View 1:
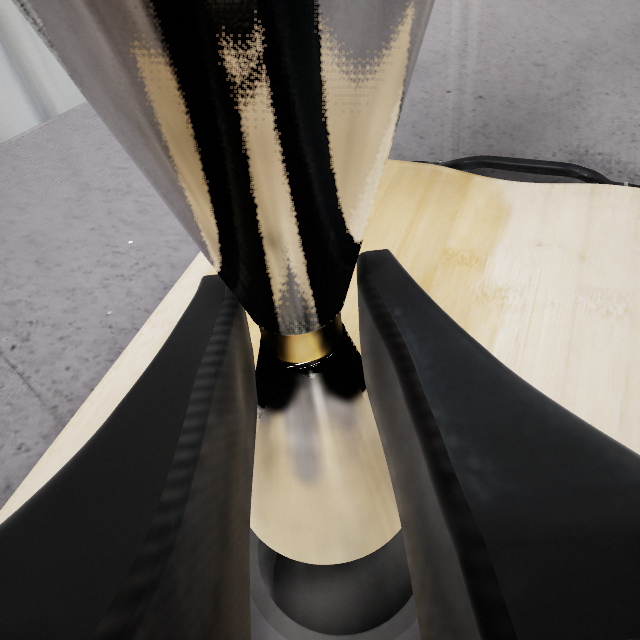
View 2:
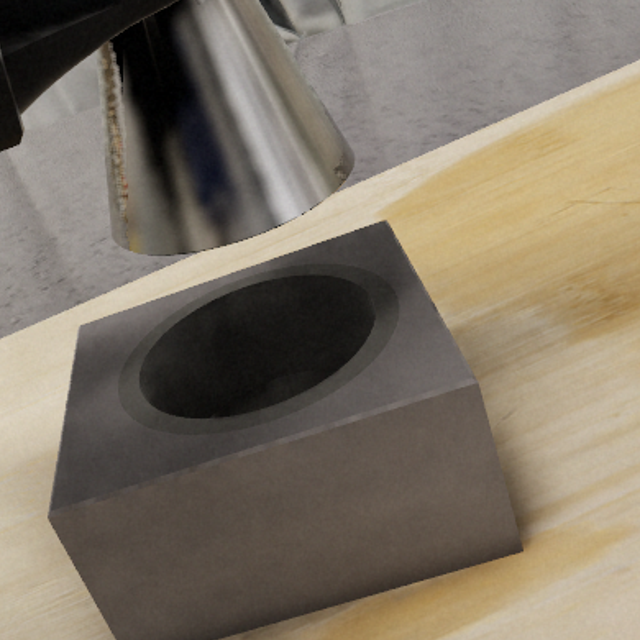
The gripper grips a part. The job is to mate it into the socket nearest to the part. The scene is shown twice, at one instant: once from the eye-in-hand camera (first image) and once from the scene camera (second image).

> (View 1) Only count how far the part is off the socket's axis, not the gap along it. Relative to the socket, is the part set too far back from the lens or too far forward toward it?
Too far back from the lens, 6.1 mm.
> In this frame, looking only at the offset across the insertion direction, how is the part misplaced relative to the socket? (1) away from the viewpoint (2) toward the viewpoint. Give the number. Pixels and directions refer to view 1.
1
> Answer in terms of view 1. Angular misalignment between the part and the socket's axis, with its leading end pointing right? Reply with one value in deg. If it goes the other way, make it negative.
-1.7
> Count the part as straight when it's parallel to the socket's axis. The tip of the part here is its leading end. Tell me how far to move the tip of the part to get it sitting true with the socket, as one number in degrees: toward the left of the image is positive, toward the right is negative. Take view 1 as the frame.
-1.7°
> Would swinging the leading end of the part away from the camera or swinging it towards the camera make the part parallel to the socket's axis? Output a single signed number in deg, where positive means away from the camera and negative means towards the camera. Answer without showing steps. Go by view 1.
1.1
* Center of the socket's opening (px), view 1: (340, 542)
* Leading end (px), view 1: (327, 473)
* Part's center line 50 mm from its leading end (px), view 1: (300, 324)
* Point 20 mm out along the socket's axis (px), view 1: (332, 509)
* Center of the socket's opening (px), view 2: (253, 340)
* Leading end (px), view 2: (230, 192)
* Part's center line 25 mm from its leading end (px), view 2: (181, 44)
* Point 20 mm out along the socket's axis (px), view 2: (214, 241)
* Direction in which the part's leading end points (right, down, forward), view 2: [0.32, 0.83, 0.46]
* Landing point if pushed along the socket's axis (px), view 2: (278, 321)
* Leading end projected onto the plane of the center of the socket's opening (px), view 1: (338, 518)
